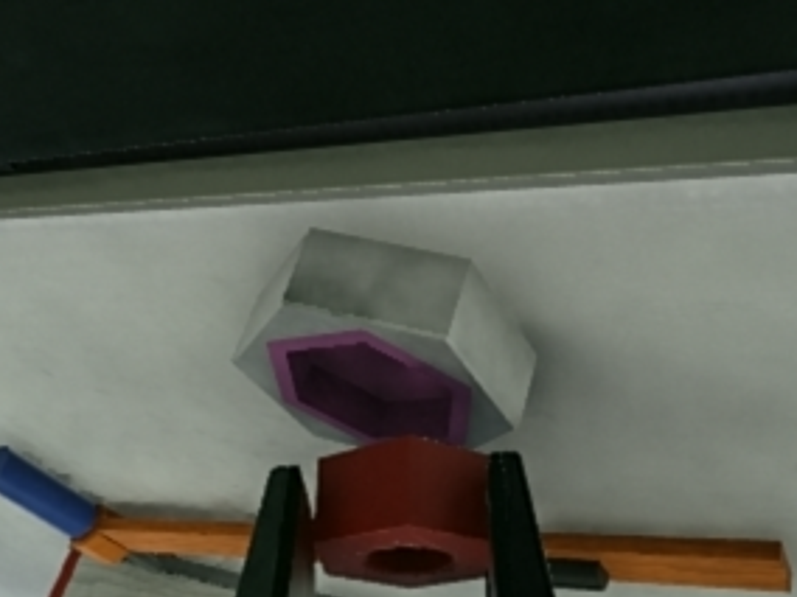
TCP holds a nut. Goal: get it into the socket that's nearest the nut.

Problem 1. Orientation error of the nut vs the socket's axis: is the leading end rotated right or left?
Left
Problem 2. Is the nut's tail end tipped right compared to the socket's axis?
Yes
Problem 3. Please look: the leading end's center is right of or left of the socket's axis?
Right
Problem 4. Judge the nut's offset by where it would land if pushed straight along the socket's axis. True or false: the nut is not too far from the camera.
True
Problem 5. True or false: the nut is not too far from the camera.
True
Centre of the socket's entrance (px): (369, 395)
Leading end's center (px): (410, 477)
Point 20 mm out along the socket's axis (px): (335, 498)
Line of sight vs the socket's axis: 62°
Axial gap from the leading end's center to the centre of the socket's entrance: 14.9 mm
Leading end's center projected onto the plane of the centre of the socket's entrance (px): (434, 398)
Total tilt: 15°
